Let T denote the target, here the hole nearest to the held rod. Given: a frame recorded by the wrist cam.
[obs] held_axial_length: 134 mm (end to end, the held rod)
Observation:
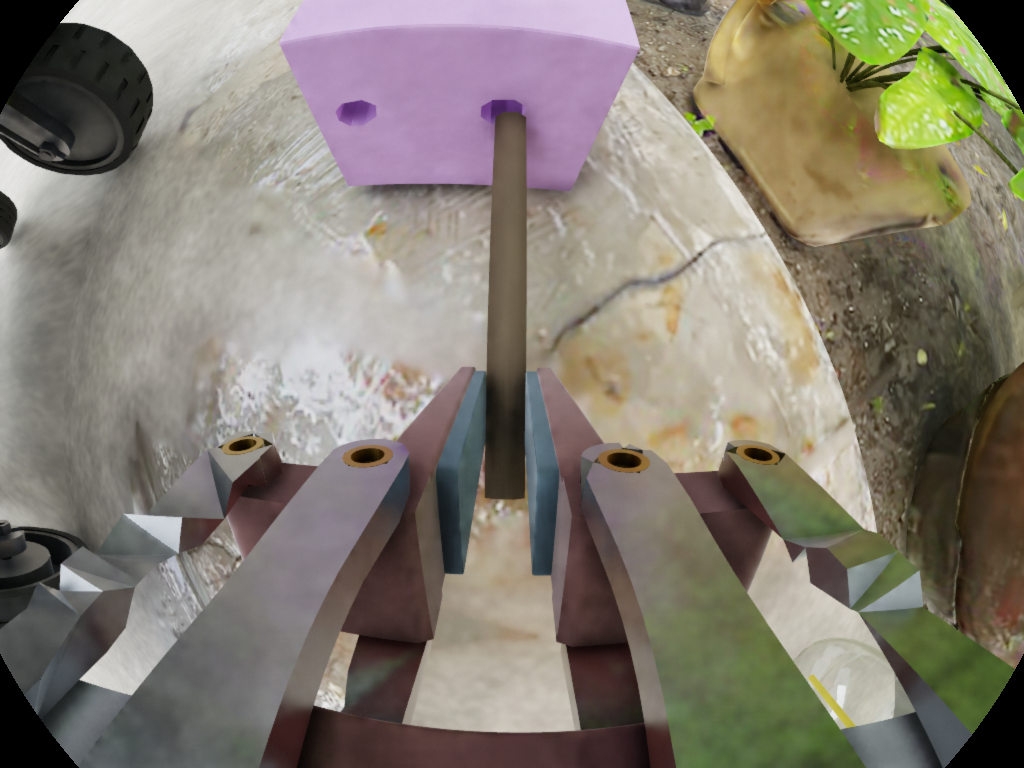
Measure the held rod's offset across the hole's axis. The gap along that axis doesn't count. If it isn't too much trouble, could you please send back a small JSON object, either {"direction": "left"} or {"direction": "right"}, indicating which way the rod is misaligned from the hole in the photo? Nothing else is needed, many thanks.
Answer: {"direction": "right"}

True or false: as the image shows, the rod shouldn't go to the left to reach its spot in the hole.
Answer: False

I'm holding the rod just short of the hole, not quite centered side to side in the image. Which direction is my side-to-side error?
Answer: Rightward.

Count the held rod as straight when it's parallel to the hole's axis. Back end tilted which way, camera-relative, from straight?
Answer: Toward the camera.

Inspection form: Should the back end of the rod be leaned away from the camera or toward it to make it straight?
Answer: The back end should be leaned 5° away from the camera.

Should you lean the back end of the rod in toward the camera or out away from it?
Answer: away

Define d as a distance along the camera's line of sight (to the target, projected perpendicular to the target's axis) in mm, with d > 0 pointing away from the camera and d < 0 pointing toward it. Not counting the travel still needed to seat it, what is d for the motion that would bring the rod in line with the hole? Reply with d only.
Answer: -1.9

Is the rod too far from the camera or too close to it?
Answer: Too far from the camera, by 1.9 mm.
